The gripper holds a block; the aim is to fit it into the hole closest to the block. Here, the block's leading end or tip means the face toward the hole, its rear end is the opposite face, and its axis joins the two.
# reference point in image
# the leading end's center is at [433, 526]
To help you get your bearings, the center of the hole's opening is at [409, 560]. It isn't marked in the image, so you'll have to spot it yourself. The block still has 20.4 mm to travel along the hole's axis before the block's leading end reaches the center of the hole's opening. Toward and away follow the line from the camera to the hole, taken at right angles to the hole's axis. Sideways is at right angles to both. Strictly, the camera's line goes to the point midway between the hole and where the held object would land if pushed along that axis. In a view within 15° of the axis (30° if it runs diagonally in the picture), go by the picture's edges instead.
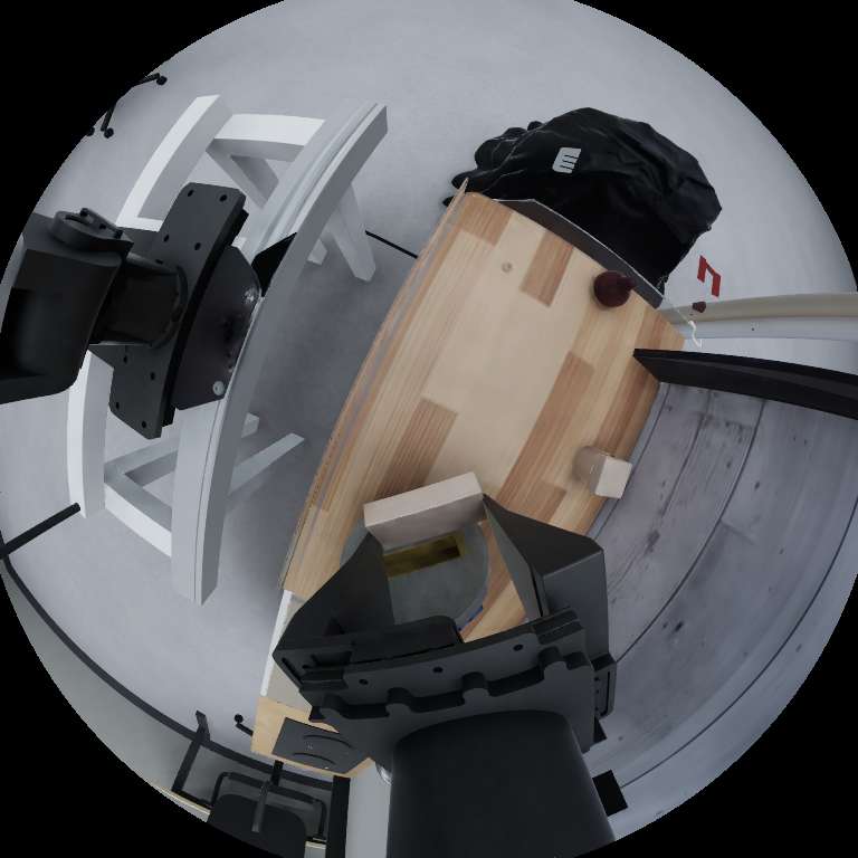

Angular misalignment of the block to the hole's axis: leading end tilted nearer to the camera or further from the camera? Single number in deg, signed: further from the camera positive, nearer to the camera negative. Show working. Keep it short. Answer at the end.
If it were straight, the block would be seen about 28° from end-on
It's seen about 31° from end-on
Its rear end leans 31 - 28 = 3° further from the camera, so its leading end points nearer to the camera
Answer: -3
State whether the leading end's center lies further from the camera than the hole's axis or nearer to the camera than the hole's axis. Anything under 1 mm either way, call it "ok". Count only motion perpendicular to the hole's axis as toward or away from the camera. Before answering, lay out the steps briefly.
Leading end at [433, 526], hole at [409, 560]
Gap along the axis ≈ 20.4 mm
Pushed straight in, it lands at [440, 539]
Its miss has a component of 0.3 px further from the camera
Scale that way ≈ 1.47 px/mm
Offset = 0.3 / 1.47 = 0.2 mm
Answer: ok
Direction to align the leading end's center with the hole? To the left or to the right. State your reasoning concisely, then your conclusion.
Leading end at [433, 526], hole at [409, 560]
Gap along the axis ≈ 20.4 mm
Pushed straight in, it lands at [440, 539]
Its miss has a component of 36.8 px to the right
Scale that way ≈ 1.64 px/mm
Offset = 36.8 / 1.64 = 22.4 mm
Answer: Left
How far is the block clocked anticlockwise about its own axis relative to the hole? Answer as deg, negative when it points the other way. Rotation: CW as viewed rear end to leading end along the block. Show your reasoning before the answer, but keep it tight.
Across its leading end, its midline runs from [383, 540] to [484, 510]
Matched to the hole, that would run from [383, 541] to [483, 509]
So it's rolled about 1° clockwise
Answer: -1
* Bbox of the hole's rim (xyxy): [362, 535, 460, 583]
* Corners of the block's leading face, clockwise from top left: [381, 530], [480, 500], [488, 520], [384, 551]
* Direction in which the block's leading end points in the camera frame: [0.23, 0.71, 0.67]
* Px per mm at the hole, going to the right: 1.6
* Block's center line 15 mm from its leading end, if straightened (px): [426, 514]
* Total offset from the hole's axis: 22.5 mm
